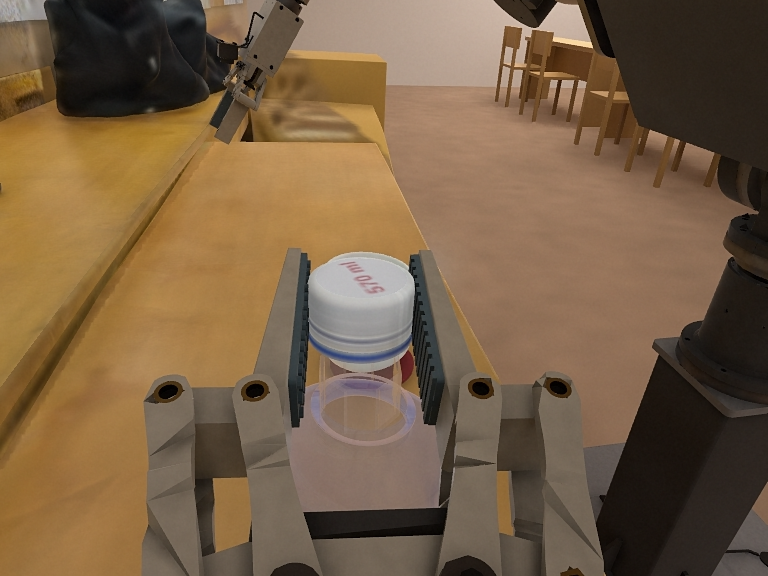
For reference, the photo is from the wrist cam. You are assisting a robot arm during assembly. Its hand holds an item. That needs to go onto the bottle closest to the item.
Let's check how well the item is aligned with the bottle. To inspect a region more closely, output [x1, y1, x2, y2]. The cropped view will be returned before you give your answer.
[270, 230, 450, 410]
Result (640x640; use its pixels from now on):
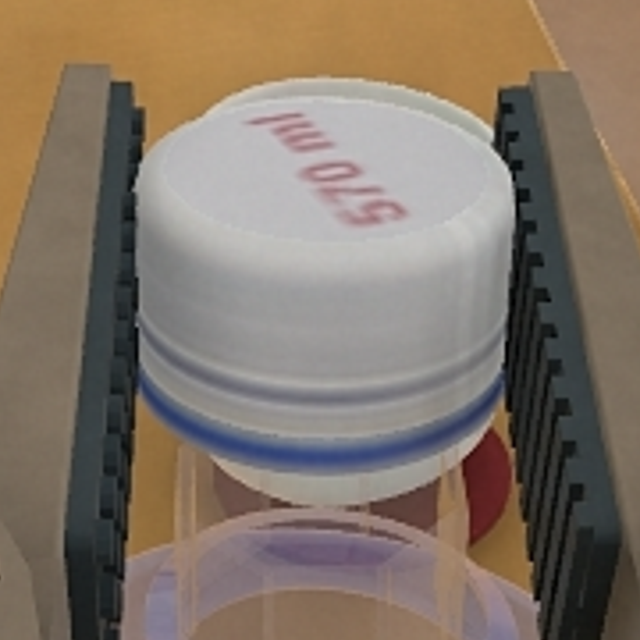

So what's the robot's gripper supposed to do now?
Tilt the item's rear end 3° towards the camera, pivoting on its lower end. Shift the item 5 mm towards the camera. Then guide it straight on.

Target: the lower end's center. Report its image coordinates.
[320, 370]

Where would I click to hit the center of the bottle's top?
[318, 480]

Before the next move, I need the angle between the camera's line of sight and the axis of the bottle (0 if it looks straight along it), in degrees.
52

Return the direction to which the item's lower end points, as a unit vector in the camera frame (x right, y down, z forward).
[-0.04, 0.89, 0.45]

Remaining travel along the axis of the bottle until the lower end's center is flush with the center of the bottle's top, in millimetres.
9 mm

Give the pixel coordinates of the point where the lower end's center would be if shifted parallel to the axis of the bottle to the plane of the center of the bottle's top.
[319, 447]
